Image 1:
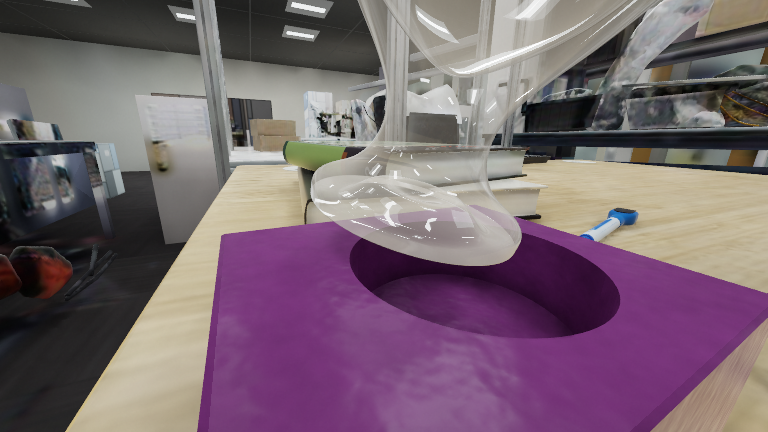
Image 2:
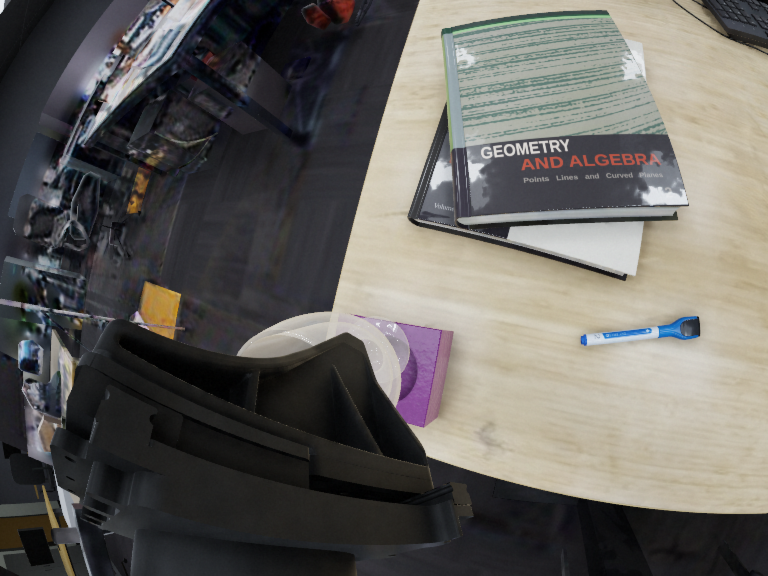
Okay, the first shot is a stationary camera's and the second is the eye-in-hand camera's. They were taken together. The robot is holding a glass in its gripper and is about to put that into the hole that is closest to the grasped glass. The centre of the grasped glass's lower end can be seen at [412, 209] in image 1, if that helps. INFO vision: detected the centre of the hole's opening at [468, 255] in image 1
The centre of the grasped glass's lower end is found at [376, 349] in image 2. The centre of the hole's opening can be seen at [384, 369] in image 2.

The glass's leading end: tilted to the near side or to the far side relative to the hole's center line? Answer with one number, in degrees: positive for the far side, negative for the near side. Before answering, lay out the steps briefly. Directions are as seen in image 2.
Leading end at [376, 349]
10 mm back along its center line: [372, 352]
If it were straight, that would be at [371, 349]
The difference has a component of 1.1 px to the near side
At about 1.09 px/mm, that's 1.1 / 1.09 = 1.0 mm
Its tail end leans asin(1.0 / 10) = 6° that way, so its leading end points to the far side
Answer: 6

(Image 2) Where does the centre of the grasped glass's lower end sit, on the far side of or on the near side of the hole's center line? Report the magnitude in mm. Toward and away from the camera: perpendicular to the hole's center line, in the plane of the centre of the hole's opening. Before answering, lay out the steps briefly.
Image 2: leading end at [376, 349], hole at [384, 369]
Image 1: leading end at [412, 209], hole at [468, 255]
Let g be the gap along the axis, d the offset away from image 2's camera, and s the offset downward in image 2
s ≈ -18.0 mm
In image 2 it looks 3.6 mm out along the axis: 0.43 g + 0.9 d + 0.07 s = 3.6
In image 1 it looks 10.7 mm out along the axis: 0.92 g - 0.35 d - 0.17 s = 10.7
Solving: g = 8.8 mm, d = 1.2 mm
Answer: 1.2 mm to the far side

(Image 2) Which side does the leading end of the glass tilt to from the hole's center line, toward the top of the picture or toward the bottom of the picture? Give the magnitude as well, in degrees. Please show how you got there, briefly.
Leading end at [376, 349]
10 mm back along its center line: [372, 352]
If it were straight, that would be at [371, 349]
The difference has a component of 2.6 px toward the bottom of the picture
At about 1.21 px/mm, that's 2.6 / 1.21 = 2.1 mm
Its tail end leans asin(2.1 / 10) = 12° that way, so its leading end points toward the top of the picture
Answer: 12 degrees up
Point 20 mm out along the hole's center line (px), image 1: [477, 177]
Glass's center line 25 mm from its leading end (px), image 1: [440, 120]
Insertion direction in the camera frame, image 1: [-0.03, 0.96, 0.28]
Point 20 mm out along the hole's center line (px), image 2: [374, 371]
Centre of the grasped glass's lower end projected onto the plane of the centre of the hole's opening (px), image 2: [381, 349]
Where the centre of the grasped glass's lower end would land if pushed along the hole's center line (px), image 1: [410, 237]

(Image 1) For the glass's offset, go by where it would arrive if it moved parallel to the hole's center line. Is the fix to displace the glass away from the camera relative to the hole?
No

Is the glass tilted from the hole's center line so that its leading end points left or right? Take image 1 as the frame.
Left
